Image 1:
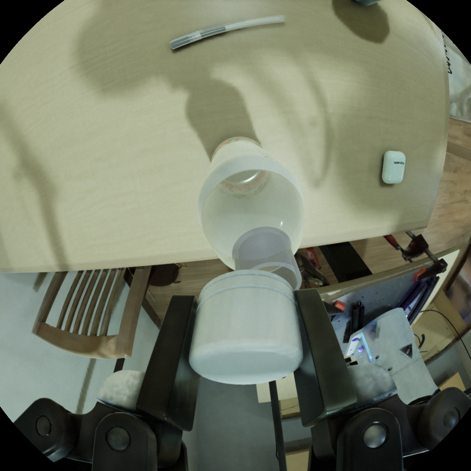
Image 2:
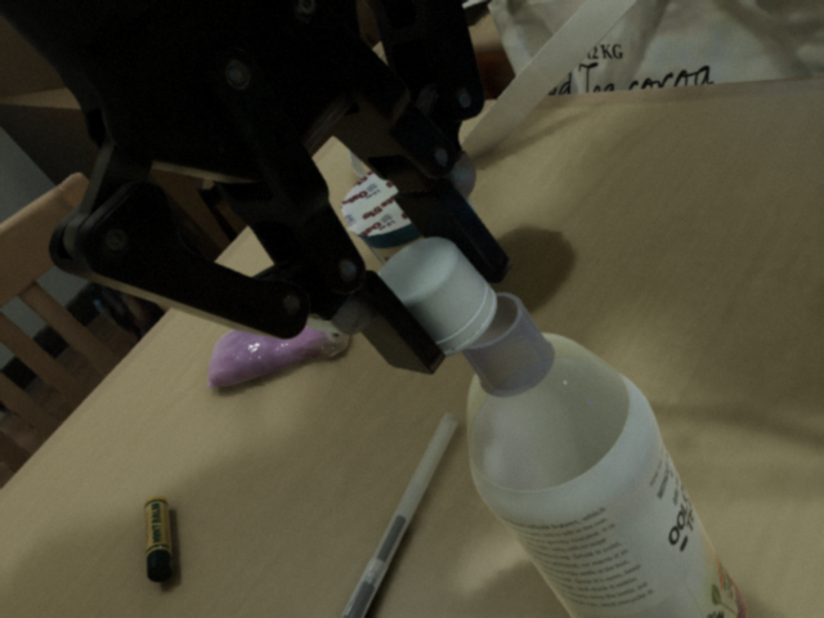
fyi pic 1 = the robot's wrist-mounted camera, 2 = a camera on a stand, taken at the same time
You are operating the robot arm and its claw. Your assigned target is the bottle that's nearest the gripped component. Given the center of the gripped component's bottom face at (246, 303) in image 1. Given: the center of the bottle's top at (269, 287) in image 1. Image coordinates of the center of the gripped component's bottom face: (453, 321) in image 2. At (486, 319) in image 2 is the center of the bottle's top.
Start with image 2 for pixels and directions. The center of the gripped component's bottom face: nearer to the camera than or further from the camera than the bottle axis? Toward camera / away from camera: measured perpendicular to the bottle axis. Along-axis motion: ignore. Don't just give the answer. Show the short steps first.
Image 2: leading end at (453, 321), bottle at (486, 319)
Image 1: leading end at (246, 303), bottle at (269, 287)
Let g be the gap along the axis, d the offset away from image 2's camera, and s the offset to the right in image 2
s ≈ -8.8 mm
In image 2 it looks 4.8 mm out along the axis: 0.8 g + 0.6 d + 0.01 s = 4.8
In image 1 it looks 3.7 mm out along the axis: 0.76 g - 0.48 d + 0.44 s = 3.7
Solving: g = 8.2 mm, d = -2.8 mm
Final answer: Nearer
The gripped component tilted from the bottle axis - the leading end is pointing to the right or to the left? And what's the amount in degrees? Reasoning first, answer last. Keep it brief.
Leading end at (453, 321)
20 mm back along its center line: (420, 277)
If it were straight, that would be at (424, 274)
The difference has a component of 4.5 px to the left
At about 3.37 px/mm, that's 4.5 / 3.37 = 1.3 mm
Its tail end leans asin(1.3 / 20) = 4° that way, so its leading end points to the right
Final answer: 4 degrees right
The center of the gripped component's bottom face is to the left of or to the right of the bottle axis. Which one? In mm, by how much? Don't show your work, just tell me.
8.8 mm left
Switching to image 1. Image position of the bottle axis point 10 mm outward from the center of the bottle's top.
(273, 309)
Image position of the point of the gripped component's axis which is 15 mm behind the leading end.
(247, 343)
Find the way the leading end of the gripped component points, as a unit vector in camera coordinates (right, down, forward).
[0.02, -0.51, 0.86]
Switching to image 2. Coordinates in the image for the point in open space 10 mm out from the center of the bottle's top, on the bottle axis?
(472, 297)
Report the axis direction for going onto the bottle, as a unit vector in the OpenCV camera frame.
[0.46, 0.69, 0.55]
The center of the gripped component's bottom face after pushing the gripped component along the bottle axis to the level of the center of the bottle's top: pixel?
(465, 339)
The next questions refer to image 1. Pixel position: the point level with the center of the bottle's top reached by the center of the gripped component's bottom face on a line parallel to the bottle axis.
(244, 285)
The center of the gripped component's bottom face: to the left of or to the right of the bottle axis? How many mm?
8.6 mm left
